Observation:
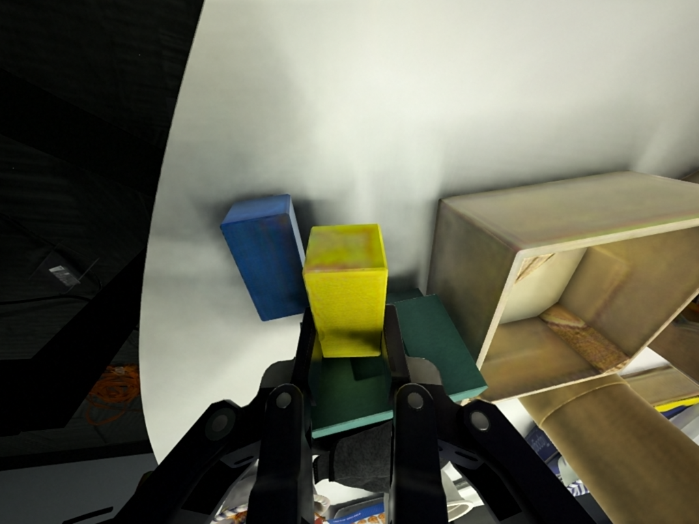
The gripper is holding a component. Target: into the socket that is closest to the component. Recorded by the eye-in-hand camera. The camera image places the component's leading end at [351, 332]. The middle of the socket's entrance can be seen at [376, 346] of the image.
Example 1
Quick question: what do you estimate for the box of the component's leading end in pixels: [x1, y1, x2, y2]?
[322, 310, 380, 358]
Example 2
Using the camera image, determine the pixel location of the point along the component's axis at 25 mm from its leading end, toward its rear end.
[348, 303]
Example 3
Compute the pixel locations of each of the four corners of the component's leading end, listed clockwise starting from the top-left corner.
[326, 312], [375, 310], [380, 356], [322, 358]
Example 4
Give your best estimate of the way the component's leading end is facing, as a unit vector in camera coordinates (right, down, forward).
[0.05, 0.74, 0.67]
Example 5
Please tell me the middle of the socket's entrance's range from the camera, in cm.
13.7 cm
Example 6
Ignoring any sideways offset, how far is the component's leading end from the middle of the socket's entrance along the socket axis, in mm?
5.9 mm
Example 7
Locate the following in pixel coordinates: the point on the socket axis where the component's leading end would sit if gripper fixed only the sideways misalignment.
[376, 341]
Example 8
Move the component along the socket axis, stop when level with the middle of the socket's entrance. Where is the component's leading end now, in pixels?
[351, 337]
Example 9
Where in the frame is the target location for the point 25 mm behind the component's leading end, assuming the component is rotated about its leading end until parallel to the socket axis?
[348, 307]
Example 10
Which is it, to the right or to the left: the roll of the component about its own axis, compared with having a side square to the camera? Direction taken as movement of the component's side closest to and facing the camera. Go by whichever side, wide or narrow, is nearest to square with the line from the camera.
left
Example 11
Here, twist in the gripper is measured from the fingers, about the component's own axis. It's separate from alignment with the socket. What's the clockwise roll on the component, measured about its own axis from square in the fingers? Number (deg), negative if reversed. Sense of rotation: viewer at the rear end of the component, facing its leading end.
-0.8
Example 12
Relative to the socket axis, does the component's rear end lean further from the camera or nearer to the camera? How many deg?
5.6° further
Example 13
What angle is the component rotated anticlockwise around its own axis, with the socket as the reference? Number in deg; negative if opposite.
-11.3
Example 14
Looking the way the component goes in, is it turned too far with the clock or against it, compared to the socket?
With it
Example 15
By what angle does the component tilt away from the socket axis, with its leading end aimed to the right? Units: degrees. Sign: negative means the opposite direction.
0.0
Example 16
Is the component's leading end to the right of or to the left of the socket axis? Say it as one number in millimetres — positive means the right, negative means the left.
-13.3
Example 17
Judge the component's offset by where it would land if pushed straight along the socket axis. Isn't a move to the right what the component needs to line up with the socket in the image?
Yes
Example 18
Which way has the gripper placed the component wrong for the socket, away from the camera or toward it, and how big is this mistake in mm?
Away from the camera, 4.9 mm.
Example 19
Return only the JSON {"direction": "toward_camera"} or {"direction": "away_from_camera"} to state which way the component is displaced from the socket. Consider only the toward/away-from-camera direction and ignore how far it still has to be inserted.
{"direction": "away_from_camera"}
